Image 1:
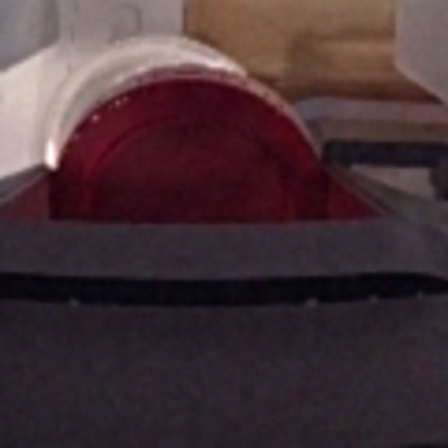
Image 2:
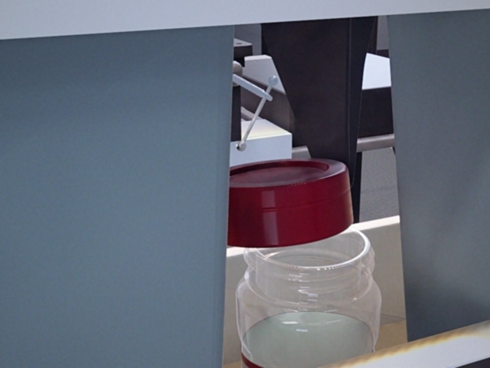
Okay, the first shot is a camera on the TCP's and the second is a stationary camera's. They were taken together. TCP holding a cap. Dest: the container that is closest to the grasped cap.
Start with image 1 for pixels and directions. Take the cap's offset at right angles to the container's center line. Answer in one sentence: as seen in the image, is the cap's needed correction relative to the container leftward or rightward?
Its needed correction is leftward.
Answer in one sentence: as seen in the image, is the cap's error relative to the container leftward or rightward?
Its error is rightward.
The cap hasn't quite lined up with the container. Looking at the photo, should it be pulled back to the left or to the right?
It should be pulled back to the left.
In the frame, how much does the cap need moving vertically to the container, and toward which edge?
6.4 mm, toward the top edge
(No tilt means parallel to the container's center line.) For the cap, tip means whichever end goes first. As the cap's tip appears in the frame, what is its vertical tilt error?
Tip tilted up
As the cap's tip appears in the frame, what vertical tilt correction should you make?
Tip tilted down
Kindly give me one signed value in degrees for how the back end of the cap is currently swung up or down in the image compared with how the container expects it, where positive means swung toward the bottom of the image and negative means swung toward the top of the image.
+10°
